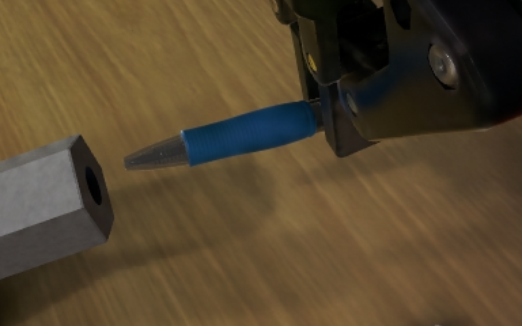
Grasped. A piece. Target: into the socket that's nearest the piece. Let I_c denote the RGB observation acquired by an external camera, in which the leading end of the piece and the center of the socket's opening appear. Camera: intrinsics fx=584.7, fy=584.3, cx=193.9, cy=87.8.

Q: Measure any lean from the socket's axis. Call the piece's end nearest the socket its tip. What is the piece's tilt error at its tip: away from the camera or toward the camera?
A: The tip is off by 14° toward the camera.

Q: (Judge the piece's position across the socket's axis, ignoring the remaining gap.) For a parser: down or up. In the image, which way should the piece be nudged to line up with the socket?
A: down

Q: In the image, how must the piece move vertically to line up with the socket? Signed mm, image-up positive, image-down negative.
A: -2.7 mm

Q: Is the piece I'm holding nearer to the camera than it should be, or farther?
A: It's nearer than it should be.

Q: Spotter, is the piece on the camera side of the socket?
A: Yes

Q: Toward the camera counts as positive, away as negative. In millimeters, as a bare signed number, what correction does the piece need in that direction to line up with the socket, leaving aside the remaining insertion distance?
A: -4.2

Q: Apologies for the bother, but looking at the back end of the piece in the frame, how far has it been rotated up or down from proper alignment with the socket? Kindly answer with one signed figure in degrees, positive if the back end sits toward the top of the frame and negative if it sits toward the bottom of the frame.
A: -6°

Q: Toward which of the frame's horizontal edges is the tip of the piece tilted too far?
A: Toward the top edge

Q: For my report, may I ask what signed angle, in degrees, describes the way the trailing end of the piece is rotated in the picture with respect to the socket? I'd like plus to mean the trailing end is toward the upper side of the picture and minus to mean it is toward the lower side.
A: -6°
